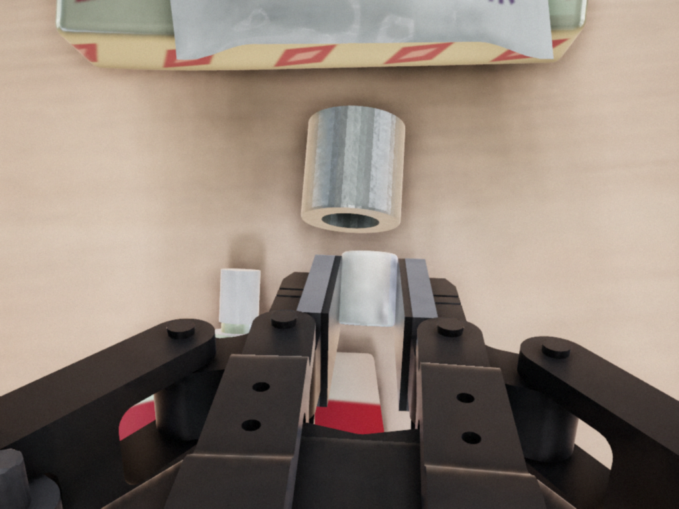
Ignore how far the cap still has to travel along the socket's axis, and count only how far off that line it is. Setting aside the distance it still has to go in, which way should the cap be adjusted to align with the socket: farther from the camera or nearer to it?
Farther
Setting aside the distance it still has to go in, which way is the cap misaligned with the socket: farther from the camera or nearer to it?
Nearer
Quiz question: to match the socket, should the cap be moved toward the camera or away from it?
Away from it
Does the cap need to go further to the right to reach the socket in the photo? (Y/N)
N
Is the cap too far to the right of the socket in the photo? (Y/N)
Y
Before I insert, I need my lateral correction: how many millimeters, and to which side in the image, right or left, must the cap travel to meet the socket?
5.6 mm, left
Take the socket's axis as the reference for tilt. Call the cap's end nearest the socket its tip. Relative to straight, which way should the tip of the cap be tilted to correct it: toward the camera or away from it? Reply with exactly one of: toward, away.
away
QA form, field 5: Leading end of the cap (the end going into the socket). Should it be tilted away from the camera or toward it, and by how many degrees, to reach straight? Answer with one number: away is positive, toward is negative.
6°
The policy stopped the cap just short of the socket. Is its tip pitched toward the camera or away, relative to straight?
Its tip is pitched toward the camera.
